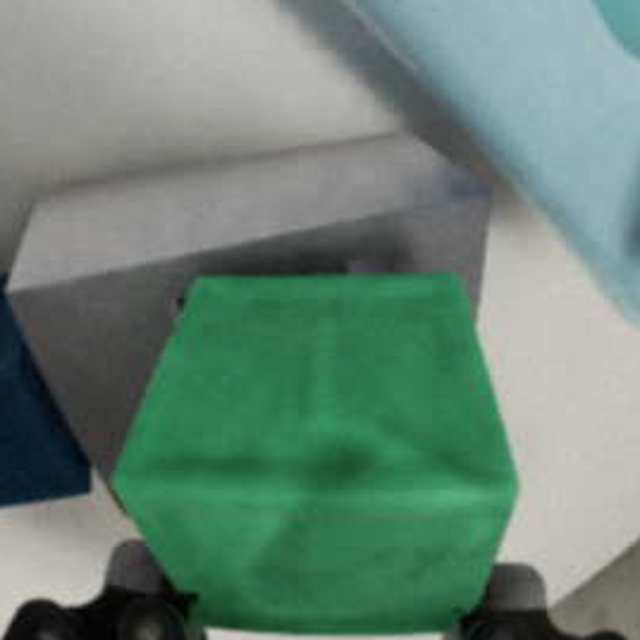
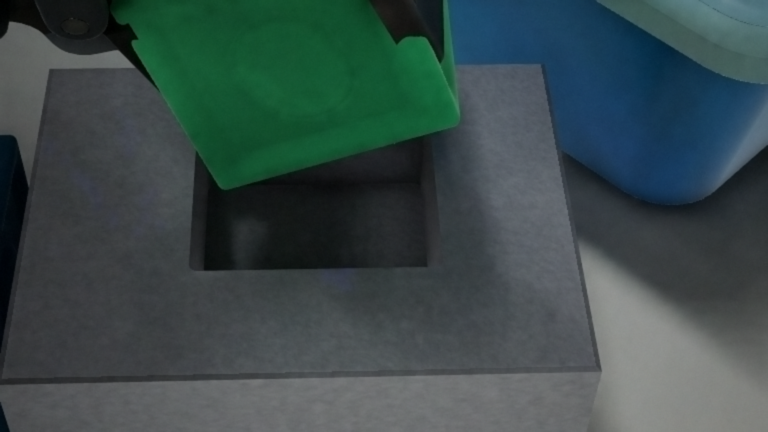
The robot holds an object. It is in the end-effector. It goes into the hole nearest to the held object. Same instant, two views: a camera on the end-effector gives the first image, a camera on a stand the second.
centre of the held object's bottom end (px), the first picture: (332, 371)
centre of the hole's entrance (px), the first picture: (292, 359)
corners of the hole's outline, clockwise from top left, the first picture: (166, 301), (387, 251), (386, 399), (212, 447)
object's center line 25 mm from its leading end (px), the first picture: (327, 456)
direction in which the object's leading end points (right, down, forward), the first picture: [0.00, -0.45, 0.89]
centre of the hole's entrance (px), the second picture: (315, 176)
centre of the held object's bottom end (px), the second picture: (338, 78)
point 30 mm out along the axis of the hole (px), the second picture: (313, 80)
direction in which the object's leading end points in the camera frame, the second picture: [0.33, 0.64, 0.69]
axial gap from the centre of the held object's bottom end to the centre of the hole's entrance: 19.5 mm
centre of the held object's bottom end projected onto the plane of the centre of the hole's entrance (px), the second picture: (337, 139)
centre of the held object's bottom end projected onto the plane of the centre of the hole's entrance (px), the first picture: (307, 321)
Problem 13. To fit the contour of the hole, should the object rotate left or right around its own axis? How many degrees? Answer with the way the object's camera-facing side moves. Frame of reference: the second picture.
0°
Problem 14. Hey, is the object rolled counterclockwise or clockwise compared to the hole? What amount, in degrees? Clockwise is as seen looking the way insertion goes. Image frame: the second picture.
0°
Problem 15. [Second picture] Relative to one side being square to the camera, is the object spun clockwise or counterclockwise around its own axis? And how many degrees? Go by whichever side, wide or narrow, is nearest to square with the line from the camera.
16° clockwise
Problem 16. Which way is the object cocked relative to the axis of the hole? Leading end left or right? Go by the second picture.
right
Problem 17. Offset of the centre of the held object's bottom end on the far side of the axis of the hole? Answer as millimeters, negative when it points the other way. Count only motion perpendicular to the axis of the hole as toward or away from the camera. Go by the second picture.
11.9
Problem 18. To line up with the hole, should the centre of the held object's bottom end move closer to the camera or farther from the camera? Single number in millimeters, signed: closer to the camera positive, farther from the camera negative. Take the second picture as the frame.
11.9
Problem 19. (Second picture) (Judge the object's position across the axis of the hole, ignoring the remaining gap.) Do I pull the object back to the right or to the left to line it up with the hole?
left
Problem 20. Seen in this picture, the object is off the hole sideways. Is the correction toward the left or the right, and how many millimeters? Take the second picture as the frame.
Toward the left, 5.3 mm
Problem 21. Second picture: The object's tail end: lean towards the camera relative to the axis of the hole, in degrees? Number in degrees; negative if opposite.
-2
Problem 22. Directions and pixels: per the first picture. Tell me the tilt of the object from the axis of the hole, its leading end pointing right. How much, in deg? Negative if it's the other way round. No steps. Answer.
20
